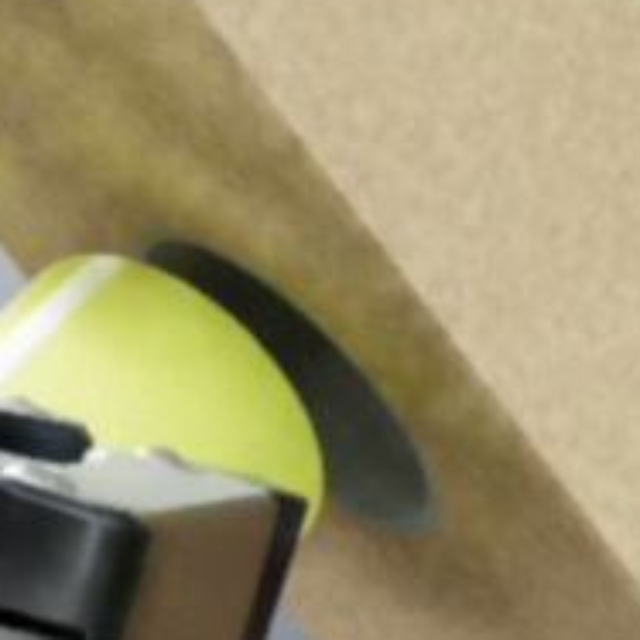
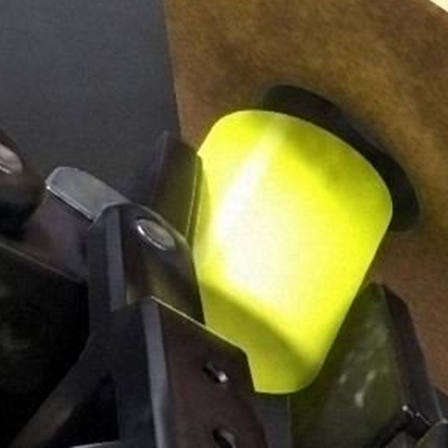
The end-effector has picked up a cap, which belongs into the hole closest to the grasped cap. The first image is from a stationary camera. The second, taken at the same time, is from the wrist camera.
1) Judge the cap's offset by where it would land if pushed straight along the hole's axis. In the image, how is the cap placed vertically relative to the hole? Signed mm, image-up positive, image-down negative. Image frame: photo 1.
+5.3 mm

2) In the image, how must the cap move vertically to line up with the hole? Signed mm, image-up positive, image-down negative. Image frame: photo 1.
-5.3 mm

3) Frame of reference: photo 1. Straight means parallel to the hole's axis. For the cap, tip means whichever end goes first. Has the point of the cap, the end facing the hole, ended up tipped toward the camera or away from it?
Away from it

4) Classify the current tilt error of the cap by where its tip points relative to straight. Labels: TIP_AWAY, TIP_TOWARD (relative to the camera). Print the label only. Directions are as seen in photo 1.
TIP_AWAY
